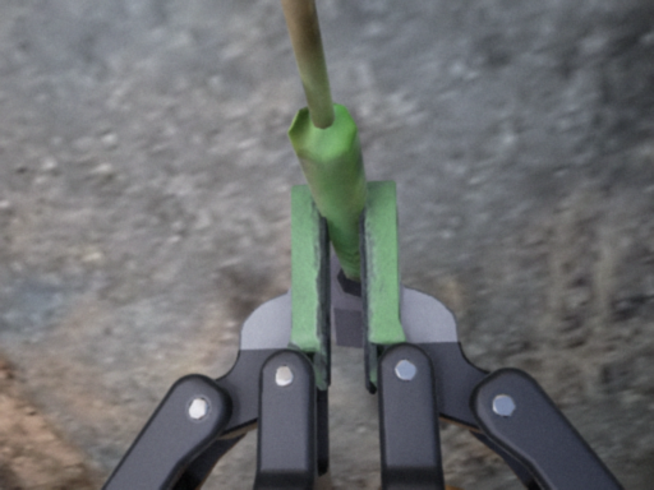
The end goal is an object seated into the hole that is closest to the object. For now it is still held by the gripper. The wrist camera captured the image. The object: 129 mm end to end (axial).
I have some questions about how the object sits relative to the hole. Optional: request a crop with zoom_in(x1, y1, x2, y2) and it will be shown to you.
zoom_in(290, 160, 450, 320)
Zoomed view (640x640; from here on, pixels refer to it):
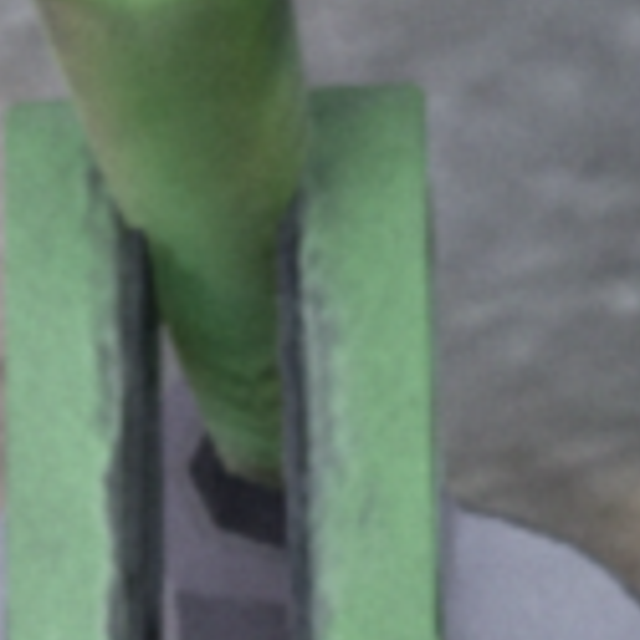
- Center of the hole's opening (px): (276,468)
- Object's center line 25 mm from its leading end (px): (256,331)
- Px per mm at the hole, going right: 11.8
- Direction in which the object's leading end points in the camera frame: [0.13, 0.30, 0.94]
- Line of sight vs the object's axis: 16 degrees
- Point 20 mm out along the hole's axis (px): (278,352)
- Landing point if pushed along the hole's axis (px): (281,435)
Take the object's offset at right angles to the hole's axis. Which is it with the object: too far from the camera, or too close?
Too far from the camera, 3.2 mm.
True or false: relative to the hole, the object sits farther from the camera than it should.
True
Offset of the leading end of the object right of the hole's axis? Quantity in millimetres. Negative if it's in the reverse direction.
0.3
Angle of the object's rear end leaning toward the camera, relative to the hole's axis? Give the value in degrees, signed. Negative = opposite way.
13
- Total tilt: 13 degrees
